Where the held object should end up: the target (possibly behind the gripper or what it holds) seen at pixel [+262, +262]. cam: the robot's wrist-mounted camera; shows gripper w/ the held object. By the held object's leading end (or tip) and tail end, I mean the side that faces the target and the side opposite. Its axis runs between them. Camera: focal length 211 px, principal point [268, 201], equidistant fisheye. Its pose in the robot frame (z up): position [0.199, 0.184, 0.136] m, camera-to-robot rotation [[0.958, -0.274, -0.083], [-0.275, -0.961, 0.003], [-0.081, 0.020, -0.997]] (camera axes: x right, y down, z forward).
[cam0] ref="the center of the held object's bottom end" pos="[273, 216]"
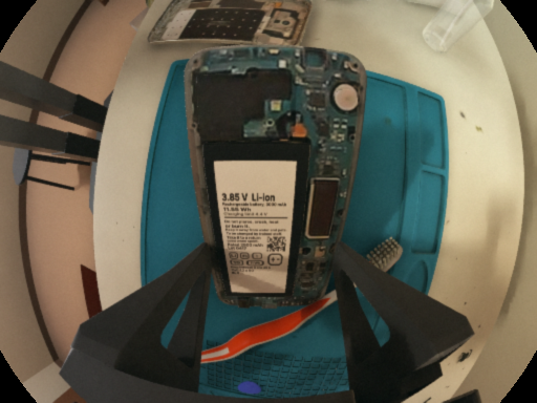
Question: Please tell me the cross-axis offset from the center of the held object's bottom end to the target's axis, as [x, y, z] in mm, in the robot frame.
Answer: [-18.4, -30.2, 0.0]
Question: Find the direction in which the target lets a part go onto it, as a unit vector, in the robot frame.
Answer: [0.00, 0.00, -1.00]
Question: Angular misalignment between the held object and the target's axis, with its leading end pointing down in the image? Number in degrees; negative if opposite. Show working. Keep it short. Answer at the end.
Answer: Leading end at [273, 216]
10 mm back along its center line: [274, 229]
If it were straight, that would be at [272, 218]
The difference has a component of 11.1 px down in the image
At about 2.39 px/mm, that's 11.1 / 2.39 = 4.6 mm
Its tail end leans asin(4.6 / 10) = 27° that way, so its leading end points up in the image
Answer: -27
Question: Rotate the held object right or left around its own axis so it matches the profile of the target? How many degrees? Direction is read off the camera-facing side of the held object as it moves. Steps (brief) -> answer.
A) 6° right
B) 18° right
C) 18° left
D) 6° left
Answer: Across its leading end, its midline runs from [200, 215] to [345, 215]
Matched to the target, that would run from [199, 208] to [343, 221]
So it's rolled about 6° left
Answer: A
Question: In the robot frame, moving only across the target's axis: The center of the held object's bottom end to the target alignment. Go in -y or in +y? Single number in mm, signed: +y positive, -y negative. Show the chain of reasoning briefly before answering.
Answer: Move right ≈ -9.3 mm, along [0.96, -0.28, 0.00]
Move down in the image ≈ 34.1 mm, along [-0.28, -0.96, 0.00]
y: -9.3 × -0.28 + 34.1 × -0.96 = -30.1 mm
Answer: -30.1
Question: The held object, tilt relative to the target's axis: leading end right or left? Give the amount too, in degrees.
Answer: 5° left
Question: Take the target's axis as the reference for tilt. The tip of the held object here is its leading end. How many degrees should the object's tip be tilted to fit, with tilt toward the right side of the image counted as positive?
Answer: 5°
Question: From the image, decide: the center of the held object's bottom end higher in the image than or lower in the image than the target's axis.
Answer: Higher
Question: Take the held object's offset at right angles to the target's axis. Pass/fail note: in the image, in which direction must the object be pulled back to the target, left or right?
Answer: Left
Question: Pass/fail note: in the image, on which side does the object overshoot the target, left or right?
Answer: Right
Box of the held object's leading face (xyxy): [185, 52, 366, 302]
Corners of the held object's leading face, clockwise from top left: [185, 52], [366, 57], [320, 302], [220, 302]
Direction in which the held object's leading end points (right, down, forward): [-0.01, -0.48, 0.87]
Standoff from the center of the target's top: 37.0 mm
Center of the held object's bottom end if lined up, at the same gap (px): [254, 284]
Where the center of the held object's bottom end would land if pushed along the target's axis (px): [277, 210]
